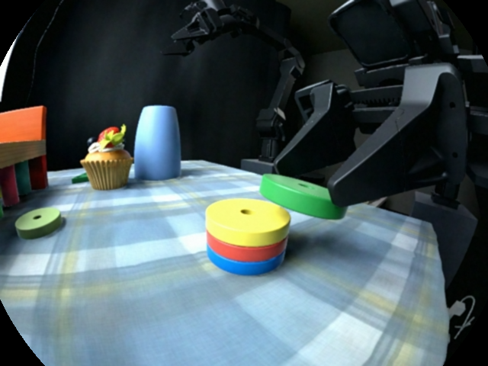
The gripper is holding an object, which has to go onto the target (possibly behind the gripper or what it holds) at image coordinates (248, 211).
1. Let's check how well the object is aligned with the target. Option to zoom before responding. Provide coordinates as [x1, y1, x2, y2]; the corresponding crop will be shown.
[170, 60, 440, 330]
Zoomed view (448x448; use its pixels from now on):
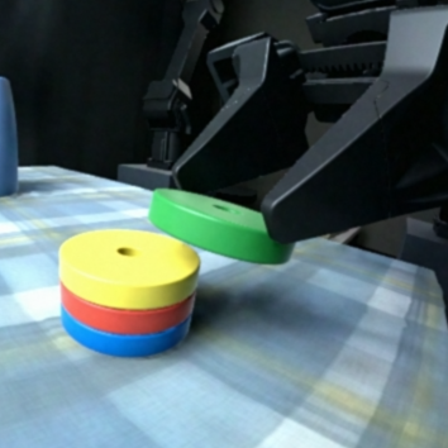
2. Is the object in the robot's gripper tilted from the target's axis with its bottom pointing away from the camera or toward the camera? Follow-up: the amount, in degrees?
Toward, 3.9°
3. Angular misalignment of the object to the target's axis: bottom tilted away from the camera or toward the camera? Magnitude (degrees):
Toward, 3.9°
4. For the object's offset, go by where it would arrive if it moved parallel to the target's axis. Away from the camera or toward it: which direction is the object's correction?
Away from the camera.
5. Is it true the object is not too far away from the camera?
Yes
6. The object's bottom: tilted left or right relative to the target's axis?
Left
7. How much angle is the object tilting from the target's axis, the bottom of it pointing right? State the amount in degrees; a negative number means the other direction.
-9.1
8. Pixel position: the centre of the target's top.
(130, 250)
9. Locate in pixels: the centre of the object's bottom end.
(219, 235)
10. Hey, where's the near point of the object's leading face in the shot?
(231, 259)
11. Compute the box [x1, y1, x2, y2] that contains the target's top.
[59, 229, 200, 284]
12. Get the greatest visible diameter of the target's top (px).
142 px
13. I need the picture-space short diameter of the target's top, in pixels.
53 px
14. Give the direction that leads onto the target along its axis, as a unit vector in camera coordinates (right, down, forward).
[-0.07, 0.97, 0.22]
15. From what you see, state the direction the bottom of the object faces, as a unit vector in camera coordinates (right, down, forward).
[-0.23, 0.95, 0.18]
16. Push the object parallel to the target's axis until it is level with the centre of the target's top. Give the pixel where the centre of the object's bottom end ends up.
(214, 263)
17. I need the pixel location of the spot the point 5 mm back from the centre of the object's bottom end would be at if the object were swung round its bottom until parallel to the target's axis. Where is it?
(222, 218)
